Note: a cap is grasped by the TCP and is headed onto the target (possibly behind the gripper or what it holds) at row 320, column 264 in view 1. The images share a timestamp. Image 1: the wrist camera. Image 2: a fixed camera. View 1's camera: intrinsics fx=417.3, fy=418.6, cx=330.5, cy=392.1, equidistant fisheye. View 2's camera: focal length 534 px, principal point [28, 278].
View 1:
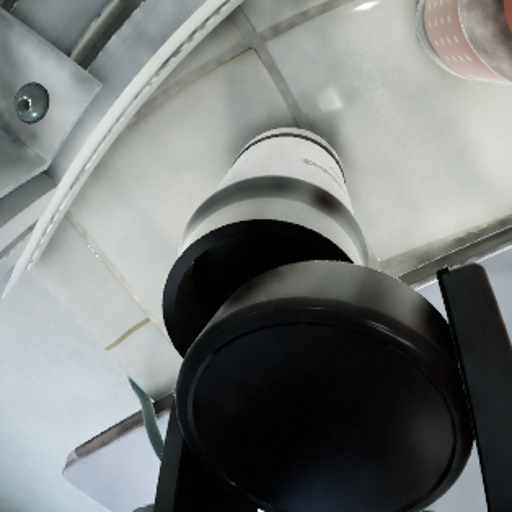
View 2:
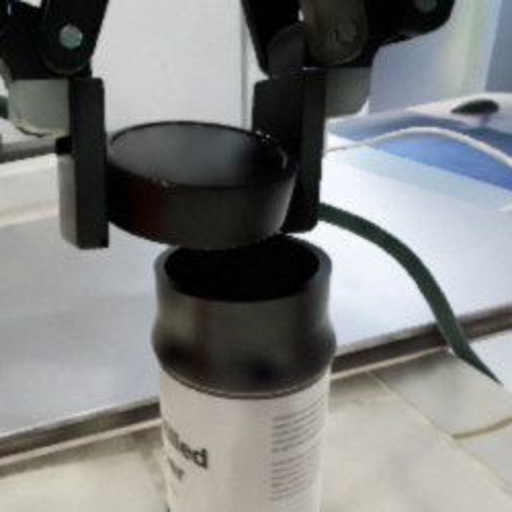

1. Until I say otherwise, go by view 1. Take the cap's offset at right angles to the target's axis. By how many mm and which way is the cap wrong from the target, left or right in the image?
12.4 mm right
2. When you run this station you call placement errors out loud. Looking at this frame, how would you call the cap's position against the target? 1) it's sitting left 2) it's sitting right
2
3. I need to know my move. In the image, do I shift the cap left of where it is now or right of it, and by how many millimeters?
Left of it, 12.4 mm
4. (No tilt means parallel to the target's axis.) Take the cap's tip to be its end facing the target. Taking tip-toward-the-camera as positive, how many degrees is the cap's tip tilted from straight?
-4 degrees
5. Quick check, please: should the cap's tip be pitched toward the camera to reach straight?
Yes
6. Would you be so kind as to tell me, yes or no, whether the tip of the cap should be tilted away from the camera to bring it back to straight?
No
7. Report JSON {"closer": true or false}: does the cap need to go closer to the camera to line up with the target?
{"closer": true}
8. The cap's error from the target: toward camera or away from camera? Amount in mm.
Away from camera, 3.6 mm.
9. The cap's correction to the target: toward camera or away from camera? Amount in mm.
Toward camera, 3.6 mm.
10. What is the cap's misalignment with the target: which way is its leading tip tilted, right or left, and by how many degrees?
Right, 11 degrees
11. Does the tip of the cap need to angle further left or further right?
Further left
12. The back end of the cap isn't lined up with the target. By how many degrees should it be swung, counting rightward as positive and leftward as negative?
+11°
